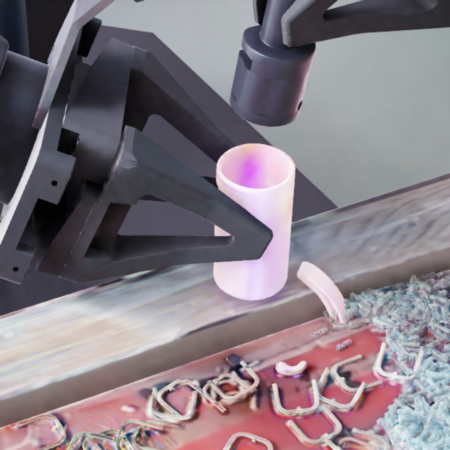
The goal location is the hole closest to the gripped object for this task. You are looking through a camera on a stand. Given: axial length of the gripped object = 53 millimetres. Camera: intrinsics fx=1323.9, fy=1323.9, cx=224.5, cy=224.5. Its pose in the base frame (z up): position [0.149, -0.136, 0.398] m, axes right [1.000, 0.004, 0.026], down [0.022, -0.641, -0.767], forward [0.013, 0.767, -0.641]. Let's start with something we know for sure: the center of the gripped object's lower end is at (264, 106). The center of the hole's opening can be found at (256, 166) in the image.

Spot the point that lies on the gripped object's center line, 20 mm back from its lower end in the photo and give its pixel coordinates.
(274, 63)

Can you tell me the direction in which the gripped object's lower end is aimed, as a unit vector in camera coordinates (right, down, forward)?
[-0.16, 0.73, 0.66]

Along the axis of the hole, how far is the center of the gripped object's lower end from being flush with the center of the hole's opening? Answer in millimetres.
28.2 mm

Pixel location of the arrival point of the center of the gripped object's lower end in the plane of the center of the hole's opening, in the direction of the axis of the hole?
(261, 164)

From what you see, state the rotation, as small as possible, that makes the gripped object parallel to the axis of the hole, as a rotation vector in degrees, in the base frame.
[-2, -8, 0]

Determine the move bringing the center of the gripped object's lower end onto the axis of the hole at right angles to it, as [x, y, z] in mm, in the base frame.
[-2.1, -1.1, 0.0]

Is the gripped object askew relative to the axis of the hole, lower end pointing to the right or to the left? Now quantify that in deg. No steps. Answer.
left, 8 deg

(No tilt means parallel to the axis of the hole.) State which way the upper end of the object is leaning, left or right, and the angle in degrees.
Right, 8 degrees

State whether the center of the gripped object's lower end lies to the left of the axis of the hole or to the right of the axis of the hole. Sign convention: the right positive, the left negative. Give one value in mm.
2.0

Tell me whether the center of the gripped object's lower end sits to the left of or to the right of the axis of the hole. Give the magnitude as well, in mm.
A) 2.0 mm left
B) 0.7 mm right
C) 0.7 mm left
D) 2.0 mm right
D

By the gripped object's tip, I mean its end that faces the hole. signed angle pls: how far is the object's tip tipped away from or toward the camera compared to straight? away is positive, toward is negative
+2°

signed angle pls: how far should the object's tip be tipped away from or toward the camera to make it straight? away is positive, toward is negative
-2°
